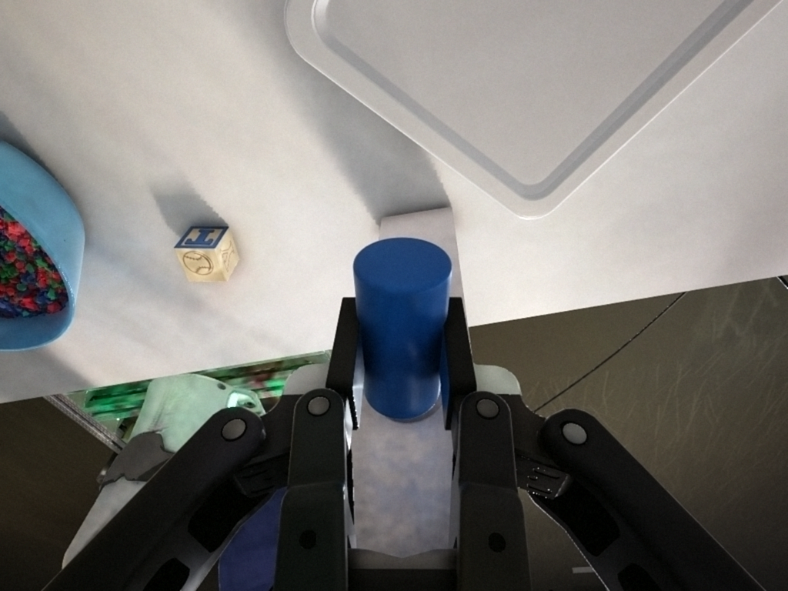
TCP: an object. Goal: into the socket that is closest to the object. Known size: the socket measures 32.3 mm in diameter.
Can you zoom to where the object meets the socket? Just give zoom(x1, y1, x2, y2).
zoom(140, 191, 540, 591)
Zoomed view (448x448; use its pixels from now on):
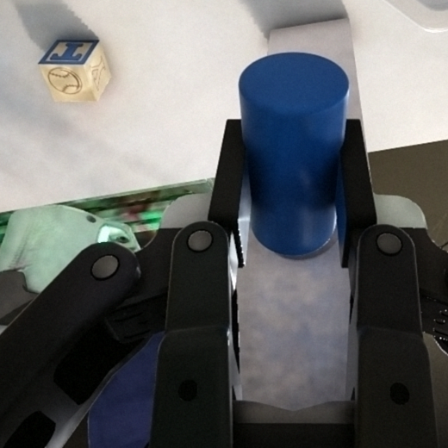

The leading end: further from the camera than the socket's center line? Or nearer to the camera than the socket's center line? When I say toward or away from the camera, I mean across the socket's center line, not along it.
Nearer

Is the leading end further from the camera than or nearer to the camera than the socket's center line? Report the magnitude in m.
0.0113 m nearer

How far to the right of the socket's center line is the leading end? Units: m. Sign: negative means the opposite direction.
-0.0030

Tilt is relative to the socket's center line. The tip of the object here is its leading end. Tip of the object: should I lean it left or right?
Right.

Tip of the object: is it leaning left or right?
Left.

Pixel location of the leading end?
(292, 220)

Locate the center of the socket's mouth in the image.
(301, 221)

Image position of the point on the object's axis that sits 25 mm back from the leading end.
(293, 168)

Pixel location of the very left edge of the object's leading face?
(250, 228)

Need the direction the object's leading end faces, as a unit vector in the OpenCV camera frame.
[0.01, 0.79, 0.61]

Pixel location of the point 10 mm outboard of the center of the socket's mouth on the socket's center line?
(297, 206)

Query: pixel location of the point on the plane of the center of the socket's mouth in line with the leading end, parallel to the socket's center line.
(301, 248)

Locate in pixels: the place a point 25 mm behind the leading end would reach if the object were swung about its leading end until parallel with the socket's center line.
(277, 172)

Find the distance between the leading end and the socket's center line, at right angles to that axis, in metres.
0.0117
